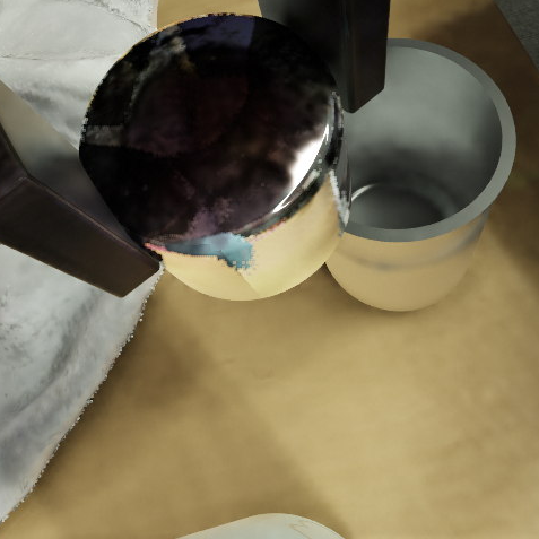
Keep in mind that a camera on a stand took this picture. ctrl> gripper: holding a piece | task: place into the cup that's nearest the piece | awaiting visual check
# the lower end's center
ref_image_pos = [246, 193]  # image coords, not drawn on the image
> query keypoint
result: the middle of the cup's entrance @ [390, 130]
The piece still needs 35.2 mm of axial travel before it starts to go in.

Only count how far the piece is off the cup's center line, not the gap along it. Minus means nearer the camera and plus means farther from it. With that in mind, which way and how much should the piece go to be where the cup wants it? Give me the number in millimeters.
+25.8 mm
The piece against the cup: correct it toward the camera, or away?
away
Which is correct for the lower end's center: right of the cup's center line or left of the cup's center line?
left
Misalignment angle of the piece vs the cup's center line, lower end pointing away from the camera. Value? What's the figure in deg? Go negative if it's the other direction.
3
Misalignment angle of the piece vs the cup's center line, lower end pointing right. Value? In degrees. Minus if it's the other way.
-2
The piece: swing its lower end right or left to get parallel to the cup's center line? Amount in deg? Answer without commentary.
right, 2 deg
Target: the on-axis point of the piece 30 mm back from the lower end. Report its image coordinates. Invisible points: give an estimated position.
[205, 114]
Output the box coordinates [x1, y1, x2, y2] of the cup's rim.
[289, 48, 501, 230]
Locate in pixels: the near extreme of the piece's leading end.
[260, 299]
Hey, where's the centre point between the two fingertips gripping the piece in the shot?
[220, 147]
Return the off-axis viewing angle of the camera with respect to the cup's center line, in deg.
29 deg
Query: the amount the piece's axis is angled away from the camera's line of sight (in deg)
24 deg
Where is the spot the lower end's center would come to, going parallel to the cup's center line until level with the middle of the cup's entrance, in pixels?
[280, 254]
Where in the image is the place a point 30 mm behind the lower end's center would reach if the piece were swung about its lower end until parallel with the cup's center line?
[199, 106]
